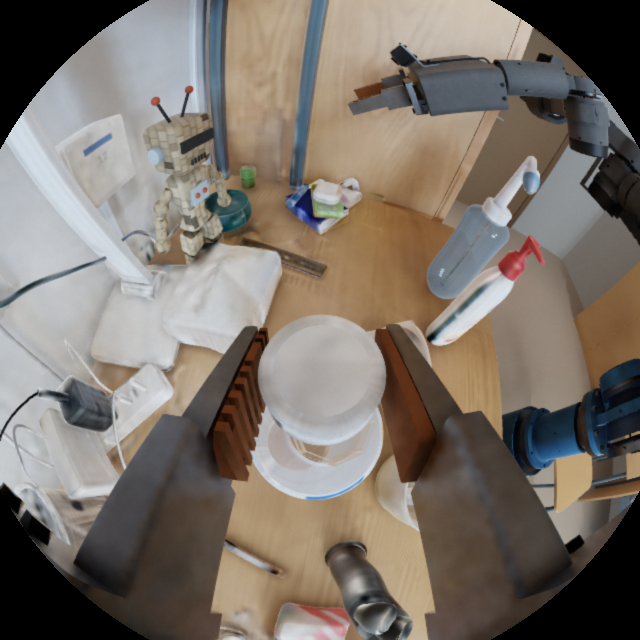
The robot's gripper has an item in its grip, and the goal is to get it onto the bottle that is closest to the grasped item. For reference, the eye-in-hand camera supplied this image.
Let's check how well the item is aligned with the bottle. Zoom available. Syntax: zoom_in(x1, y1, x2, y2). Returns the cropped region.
zoom_in(190, 320, 410, 540)
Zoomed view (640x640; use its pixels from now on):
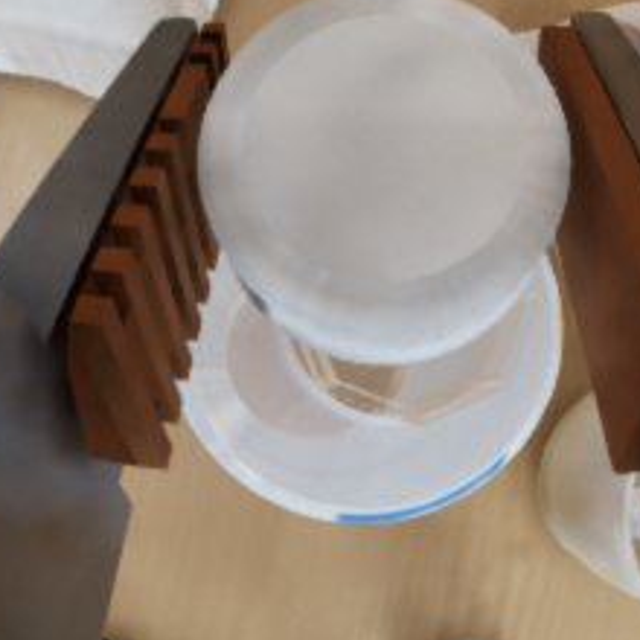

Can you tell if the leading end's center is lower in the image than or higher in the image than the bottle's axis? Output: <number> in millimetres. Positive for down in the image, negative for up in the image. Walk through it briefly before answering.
Leading end at (383, 202), bottle at (418, 300)
Gap along the axis ≈ 3.8 mm
Pushed straight on, it lands at (378, 211)
Its miss has a component of 89.1 px up in the image
Scale that way ≈ 10.04 px/mm
Offset = 89.1 / 10.04 = 8.9 mm
Final answer: -8.9

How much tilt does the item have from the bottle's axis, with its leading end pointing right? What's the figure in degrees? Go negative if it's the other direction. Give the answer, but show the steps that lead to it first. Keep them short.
Leading end at (383, 202)
10 mm back along its center line: (384, 169)
If it were straight, that would be at (401, 173)
The difference has a component of 17.6 px left
At about 12.34 px/mm, that's 17.6 / 12.34 = 1.4 mm
Its rear end leans asin(1.4 / 10) = 8° that way, so its leading end points right
Final answer: 8

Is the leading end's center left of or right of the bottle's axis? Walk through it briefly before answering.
Leading end at (383, 202), bottle at (418, 300)
Gap along the axis ≈ 3.8 mm
Pushed straight on, it lands at (378, 211)
Its miss has a component of 39.8 px left
Scale that way ≈ 10.26 px/mm
Offset = 39.8 / 10.26 = 3.9 mm
Final answer: left

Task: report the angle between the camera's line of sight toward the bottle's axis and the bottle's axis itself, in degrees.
13 degrees

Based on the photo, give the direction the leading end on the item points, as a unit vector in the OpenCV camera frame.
[0.00, 0.52, 0.86]

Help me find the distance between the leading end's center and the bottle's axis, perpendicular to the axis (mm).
9.7 mm
